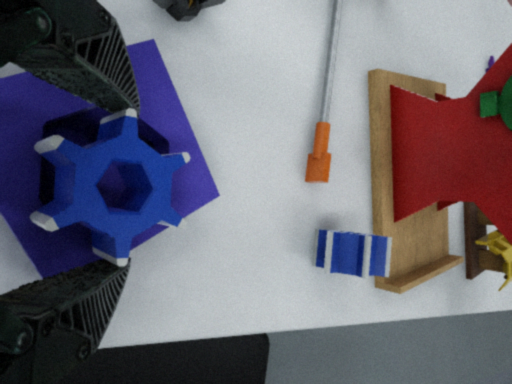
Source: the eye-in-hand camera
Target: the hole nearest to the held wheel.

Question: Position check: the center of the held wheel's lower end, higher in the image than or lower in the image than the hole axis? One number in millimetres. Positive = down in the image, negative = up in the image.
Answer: 9.2

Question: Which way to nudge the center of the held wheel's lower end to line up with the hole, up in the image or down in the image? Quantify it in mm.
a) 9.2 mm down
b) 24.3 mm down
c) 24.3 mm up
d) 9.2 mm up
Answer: d

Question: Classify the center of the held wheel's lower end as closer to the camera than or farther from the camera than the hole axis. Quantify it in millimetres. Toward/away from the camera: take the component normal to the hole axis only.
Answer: 6.3 mm closer

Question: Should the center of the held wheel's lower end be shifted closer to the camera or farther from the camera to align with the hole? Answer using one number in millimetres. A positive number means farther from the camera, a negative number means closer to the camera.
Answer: 6.3

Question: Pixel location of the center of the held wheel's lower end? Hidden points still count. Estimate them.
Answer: [101, 185]

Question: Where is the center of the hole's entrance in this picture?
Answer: [111, 168]

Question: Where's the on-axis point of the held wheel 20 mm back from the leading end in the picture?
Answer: [114, 186]

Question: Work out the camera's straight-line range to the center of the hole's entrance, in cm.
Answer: 21.0 cm

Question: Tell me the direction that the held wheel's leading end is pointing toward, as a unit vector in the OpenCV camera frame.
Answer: [-0.65, -0.03, 0.76]

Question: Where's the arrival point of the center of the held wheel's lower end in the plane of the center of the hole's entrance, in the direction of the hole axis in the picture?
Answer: [100, 185]
